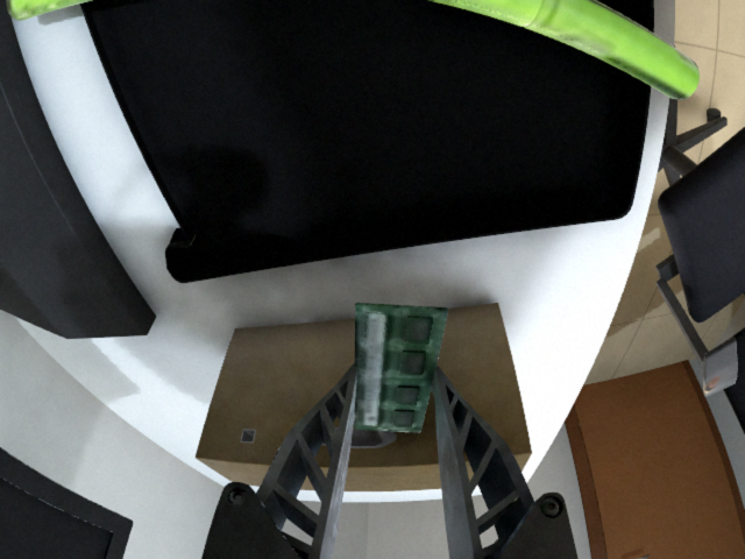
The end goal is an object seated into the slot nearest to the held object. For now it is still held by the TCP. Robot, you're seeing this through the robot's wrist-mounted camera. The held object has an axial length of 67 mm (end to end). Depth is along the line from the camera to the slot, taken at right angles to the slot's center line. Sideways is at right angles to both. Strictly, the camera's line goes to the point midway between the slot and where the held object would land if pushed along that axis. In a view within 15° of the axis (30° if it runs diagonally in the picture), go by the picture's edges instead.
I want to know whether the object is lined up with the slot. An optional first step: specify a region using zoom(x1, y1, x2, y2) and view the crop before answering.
zoom(270, 220, 570, 520)
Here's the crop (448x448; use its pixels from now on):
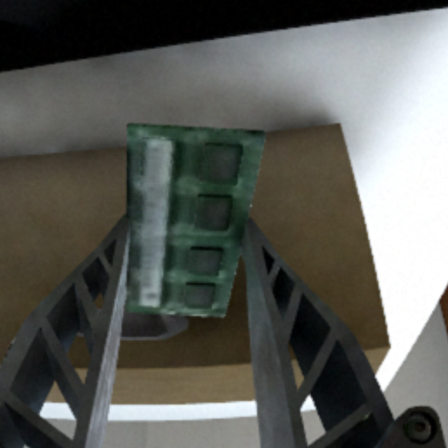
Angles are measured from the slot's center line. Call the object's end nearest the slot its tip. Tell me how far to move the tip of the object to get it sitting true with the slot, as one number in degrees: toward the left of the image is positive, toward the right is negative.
-16°
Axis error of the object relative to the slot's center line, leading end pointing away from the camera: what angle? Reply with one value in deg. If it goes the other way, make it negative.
-3
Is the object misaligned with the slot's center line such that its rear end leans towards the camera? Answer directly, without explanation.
No
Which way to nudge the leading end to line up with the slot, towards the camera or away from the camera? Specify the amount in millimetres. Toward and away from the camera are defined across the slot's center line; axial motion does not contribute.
11.7 mm away
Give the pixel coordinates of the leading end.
(175, 314)
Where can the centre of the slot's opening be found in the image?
(122, 324)
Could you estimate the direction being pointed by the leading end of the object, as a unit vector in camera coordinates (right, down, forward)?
[-0.04, 0.84, 0.54]
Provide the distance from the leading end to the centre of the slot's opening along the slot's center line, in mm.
14.3
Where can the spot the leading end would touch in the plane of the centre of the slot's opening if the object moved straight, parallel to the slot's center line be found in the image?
(182, 331)
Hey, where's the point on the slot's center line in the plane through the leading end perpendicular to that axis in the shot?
(111, 306)
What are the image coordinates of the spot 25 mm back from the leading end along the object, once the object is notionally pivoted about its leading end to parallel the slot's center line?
(159, 275)
